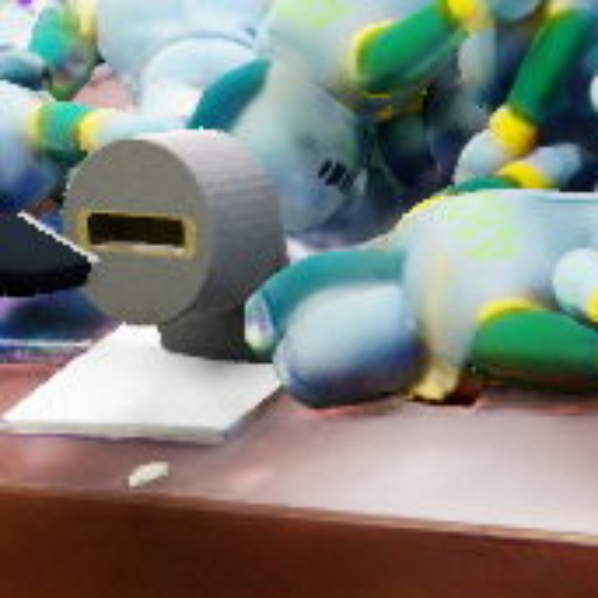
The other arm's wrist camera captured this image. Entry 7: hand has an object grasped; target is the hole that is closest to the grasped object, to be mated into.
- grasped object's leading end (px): (59,246)
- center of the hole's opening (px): (135,232)
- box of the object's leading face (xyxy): [16, 210, 102, 282]
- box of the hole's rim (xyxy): [87, 212, 185, 254]
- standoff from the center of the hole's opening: 32.1 mm
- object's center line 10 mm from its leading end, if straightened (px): (33,251)
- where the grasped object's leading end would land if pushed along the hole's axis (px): (135,232)

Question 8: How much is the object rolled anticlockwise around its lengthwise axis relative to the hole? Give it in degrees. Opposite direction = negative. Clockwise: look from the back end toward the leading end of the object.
-20.6

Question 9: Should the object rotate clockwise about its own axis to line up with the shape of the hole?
no

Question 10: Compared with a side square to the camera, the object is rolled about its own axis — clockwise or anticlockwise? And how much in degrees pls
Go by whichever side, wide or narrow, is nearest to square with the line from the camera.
32.4° clockwise

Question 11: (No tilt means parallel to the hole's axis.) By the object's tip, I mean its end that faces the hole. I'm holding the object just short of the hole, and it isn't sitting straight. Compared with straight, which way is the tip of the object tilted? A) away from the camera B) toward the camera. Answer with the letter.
B
